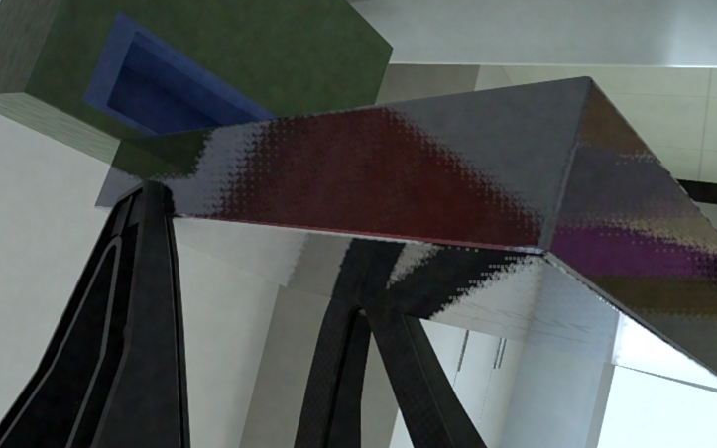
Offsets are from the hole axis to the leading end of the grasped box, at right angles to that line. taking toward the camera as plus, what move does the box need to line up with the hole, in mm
-4.9 mm
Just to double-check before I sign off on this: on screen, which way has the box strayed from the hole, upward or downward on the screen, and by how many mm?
Downward, 24.0 mm
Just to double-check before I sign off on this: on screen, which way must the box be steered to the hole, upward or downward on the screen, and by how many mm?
Upward, 24.0 mm
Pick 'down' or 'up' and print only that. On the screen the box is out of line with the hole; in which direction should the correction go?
up
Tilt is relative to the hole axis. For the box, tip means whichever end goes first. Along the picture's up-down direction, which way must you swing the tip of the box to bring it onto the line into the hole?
Upward
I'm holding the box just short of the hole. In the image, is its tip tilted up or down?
Down
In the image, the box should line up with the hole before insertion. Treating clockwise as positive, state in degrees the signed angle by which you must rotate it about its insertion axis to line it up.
-2°
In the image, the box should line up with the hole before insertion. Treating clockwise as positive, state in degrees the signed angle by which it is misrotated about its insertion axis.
+2°
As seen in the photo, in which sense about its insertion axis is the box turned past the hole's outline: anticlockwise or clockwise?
clockwise
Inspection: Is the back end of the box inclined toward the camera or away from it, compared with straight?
The back end is inclined 7° toward the camera.
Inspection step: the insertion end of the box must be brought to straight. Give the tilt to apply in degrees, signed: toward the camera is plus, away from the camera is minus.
7°
